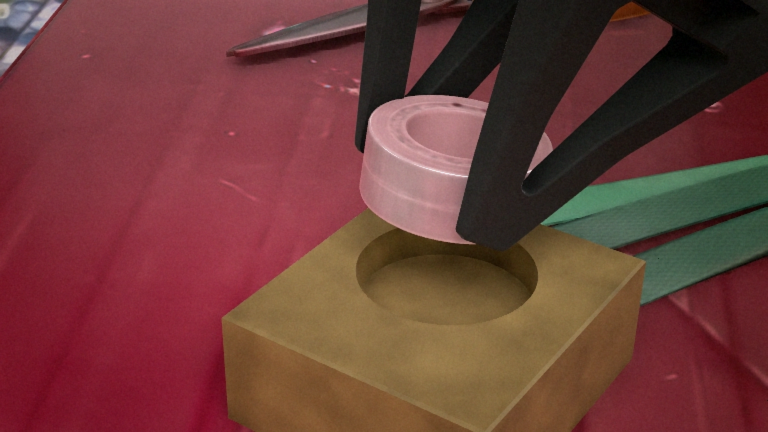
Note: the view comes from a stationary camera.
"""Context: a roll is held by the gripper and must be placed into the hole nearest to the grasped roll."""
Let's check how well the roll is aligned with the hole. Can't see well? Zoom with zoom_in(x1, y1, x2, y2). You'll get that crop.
zoom_in(210, 0, 580, 370)
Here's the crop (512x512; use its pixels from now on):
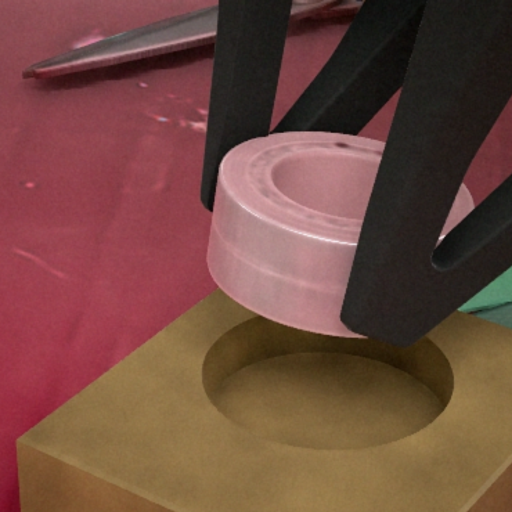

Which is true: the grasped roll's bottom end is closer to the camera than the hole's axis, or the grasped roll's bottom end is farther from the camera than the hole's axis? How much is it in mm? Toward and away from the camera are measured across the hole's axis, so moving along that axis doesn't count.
3.8 mm farther

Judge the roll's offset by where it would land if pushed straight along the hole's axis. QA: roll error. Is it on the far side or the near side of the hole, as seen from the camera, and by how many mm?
Far side, 3.8 mm

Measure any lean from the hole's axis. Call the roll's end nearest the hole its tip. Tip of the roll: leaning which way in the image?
Left

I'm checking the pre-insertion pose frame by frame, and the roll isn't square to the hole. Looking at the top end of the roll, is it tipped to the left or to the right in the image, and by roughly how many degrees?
To the right, about 7°

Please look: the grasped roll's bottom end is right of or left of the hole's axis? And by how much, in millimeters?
0.2 mm left

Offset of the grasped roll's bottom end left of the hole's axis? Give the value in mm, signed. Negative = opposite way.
0.2

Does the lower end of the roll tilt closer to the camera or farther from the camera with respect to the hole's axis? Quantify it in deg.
4° closer

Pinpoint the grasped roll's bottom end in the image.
(331, 274)

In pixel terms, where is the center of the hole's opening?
(327, 373)

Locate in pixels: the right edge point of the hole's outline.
(454, 379)

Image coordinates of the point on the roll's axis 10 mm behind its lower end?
(340, 220)

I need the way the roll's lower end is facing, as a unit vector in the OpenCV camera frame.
[-0.13, 0.87, 0.48]

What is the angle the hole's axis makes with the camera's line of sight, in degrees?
55

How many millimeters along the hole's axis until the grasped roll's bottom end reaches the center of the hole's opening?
17.3 mm

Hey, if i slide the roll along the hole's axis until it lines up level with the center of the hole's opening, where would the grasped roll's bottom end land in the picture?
(327, 361)
